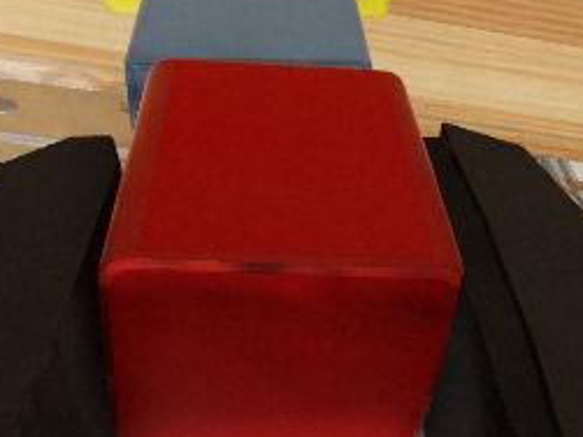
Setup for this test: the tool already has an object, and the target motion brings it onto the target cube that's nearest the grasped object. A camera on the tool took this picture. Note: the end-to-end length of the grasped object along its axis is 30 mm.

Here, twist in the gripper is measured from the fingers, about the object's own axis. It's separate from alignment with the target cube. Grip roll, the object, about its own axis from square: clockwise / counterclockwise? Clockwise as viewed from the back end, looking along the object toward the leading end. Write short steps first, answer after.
Across its leading end, its midline runs from (149, 155) to (387, 166)
Square in the fingers, that would run from (150, 164) to (388, 157)
So it's rolled about 6° clockwise
Answer: clockwise
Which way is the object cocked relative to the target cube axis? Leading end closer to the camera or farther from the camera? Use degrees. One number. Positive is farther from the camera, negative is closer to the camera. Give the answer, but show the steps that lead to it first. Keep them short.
If it were straight, the object would be seen about 44° from end-on
It's seen about 39° from end-on
Its back end leans 44 - 39 = 5° closer to the camera, so its leading end points farther from the camera
Answer: 5
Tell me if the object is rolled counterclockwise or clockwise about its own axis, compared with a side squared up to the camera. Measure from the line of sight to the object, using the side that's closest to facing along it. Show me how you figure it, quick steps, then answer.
Across its leading end, its midline runs from (149, 155) to (387, 166)
Square to the camera, that would run from (150, 164) to (388, 157)
So it's rolled about 6° clockwise
Answer: clockwise
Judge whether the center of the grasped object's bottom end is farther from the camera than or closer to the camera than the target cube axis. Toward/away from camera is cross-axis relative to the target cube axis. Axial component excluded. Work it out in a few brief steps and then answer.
Leading end at (269, 160), target cube at (247, 156)
Gap along the axis ≈ 1.6 mm
Pushed straight on, it lands at (269, 152)
Its miss has a component of 4.1 px closer to the camera
Scale that way ≈ 5.82 px/mm
Offset = 4.1 / 5.82 = 0.7 mm
Answer: closer
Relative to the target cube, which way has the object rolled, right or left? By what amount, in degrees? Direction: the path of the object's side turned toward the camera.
right, 3°
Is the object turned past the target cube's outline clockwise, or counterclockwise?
clockwise
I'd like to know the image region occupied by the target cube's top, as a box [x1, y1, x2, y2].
[119, 61, 376, 232]
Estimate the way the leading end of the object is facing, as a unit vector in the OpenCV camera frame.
[-0.03, -0.54, 0.84]
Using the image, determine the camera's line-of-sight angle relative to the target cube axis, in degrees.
43°
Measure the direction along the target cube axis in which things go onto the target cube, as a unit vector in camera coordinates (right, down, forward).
[-0.03, -0.60, 0.80]
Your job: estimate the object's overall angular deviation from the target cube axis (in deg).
4°
